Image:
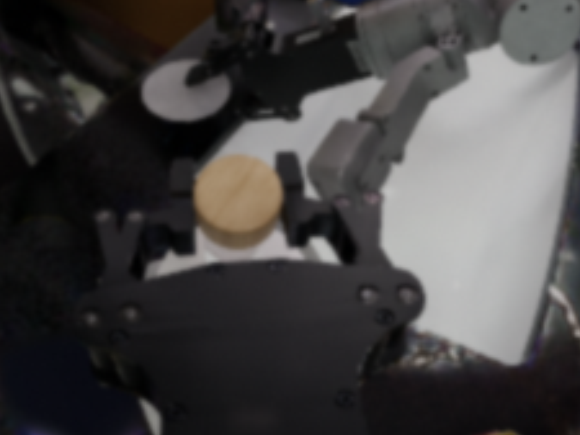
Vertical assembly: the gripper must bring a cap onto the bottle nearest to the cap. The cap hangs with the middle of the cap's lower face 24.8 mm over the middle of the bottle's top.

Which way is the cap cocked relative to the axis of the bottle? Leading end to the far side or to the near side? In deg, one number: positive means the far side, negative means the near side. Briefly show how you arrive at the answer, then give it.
If it were straight, the cap would be seen about 33° from end-on
It's seen about 24° from end-on
Its top leans 33 - 24 = 9° to the near side, so its leading end points to the far side
Answer: +9
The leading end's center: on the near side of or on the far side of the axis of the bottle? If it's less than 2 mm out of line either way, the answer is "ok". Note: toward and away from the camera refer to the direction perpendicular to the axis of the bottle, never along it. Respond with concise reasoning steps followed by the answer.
Leading end at [237, 211], bottle at [233, 237]
Gap along the axis ≈ 24.8 mm
Pushed straight on, it lands at [237, 244]
Its miss has a component of 6.7 px to the near side
Scale that way ≈ 2.14 px/mm
Offset = 6.7 / 2.14 = 3.1 mm
Answer: Near side
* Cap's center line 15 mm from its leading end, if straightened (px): [237, 187]
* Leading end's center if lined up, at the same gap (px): [233, 204]
